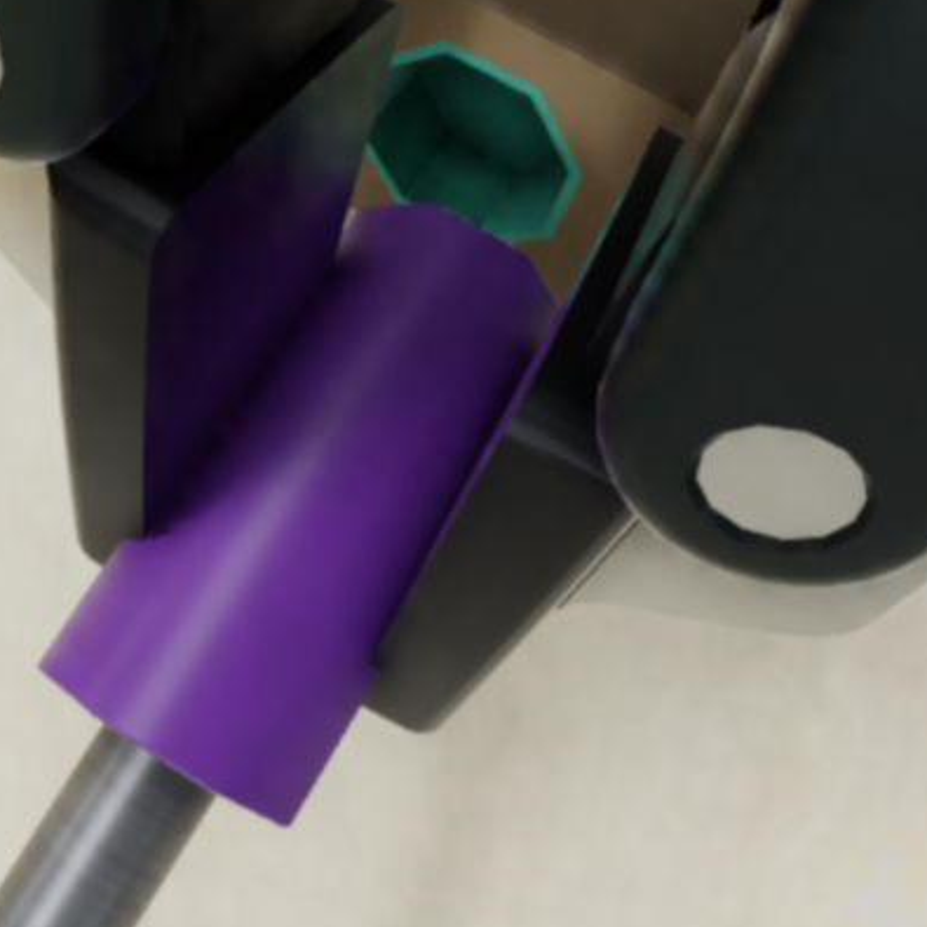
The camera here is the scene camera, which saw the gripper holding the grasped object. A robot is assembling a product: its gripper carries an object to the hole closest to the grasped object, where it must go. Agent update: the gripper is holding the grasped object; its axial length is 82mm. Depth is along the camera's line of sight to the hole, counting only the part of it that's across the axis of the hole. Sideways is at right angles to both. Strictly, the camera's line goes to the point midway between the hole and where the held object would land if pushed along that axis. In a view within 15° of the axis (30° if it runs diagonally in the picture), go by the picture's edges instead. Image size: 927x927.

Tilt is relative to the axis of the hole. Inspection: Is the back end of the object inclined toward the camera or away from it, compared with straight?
The back end is inclined 8° away from the camera.

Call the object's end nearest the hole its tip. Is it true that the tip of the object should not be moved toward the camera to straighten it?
Yes

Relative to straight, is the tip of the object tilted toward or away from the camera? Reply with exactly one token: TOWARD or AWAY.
TOWARD

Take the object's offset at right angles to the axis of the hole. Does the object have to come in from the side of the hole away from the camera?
No

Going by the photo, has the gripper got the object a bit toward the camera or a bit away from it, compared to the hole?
A bit toward the camera, 3.7 mm.

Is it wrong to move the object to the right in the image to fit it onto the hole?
Yes
